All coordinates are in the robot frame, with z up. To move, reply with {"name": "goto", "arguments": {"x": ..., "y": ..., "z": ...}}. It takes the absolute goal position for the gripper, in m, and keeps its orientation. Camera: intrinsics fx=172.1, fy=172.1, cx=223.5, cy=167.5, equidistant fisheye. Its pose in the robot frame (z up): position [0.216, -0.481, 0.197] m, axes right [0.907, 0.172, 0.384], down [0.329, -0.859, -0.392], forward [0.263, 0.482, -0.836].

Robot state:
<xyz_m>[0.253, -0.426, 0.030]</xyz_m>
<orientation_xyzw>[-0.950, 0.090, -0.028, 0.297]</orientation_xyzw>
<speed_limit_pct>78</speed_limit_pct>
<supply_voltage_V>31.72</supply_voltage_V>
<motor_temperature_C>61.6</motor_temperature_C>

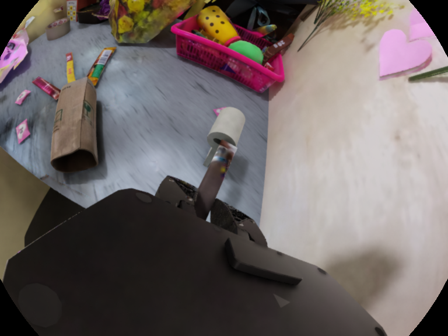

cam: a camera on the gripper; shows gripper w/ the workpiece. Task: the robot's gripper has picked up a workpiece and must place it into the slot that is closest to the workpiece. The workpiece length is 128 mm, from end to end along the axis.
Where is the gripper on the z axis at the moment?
0.030 m
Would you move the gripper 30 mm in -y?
{"name": "goto", "arguments": {"x": 0.253, "y": -0.456, "z": 0.030}}
